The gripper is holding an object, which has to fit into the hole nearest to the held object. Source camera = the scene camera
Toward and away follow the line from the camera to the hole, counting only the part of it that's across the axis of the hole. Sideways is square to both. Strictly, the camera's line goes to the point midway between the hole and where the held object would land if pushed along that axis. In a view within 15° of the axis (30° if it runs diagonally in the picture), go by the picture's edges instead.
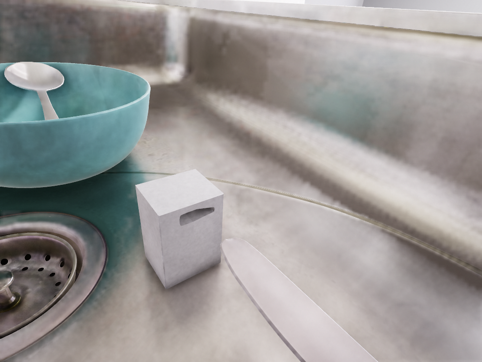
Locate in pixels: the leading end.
[225, 239]

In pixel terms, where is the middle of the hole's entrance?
[197, 214]

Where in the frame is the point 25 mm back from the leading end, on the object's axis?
[262, 276]

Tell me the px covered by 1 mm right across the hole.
2.0

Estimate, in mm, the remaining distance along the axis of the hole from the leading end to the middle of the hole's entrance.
24 mm

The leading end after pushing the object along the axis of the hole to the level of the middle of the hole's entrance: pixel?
[198, 210]

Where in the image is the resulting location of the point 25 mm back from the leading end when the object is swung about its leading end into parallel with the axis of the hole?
[261, 277]

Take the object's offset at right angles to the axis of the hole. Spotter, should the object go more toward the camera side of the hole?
No

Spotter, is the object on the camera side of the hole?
Yes

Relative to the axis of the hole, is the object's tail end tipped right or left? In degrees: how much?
1° right
